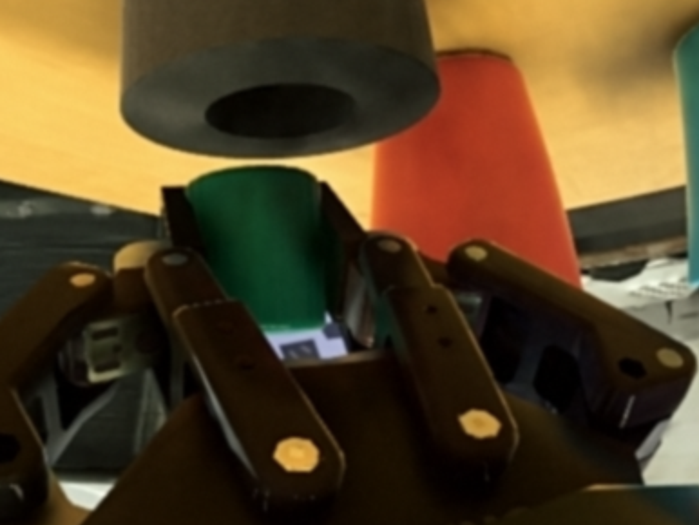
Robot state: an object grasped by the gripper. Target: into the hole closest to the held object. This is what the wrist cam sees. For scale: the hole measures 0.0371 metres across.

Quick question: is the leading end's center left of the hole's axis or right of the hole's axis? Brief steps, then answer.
Leading end at (251, 182), hole at (281, 114)
Gap along the axis ≈ 13.0 mm
Pushed straight in, it lands at (249, 134)
Its miss has a component of 33.1 px left
Scale that way ≈ 3.97 px/mm
Offset = 33.1 / 3.97 = 8.3 mm
So: left
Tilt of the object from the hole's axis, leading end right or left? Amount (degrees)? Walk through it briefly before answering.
Leading end at (251, 182)
30 mm back along its center line: (257, 300)
If it were straight, that would be at (254, 300)
The difference has a component of 3.1 px right
At about 4.06 px/mm, that's 3.1 / 4.06 = 0.8 mm
Its tail end leans asin(0.8 / 30) = 2° that way, so its leading end points left
So: left, 2 deg
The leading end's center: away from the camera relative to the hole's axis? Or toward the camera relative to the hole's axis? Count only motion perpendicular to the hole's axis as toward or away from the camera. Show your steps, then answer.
Leading end at (251, 182), hole at (281, 114)
Gap along the axis ≈ 13.0 mm
Pushed straight in, it lands at (249, 134)
Its miss has a component of 18.5 px away from the camera
Scale that way ≈ 1.34 px/mm
Offset = 18.5 / 1.34 = 13.8 mm
So: away
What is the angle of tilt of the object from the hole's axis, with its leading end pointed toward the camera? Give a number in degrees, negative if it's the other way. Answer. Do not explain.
-1
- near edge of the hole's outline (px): (281, 83)
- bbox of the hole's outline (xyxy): [204, 83, 358, 138]
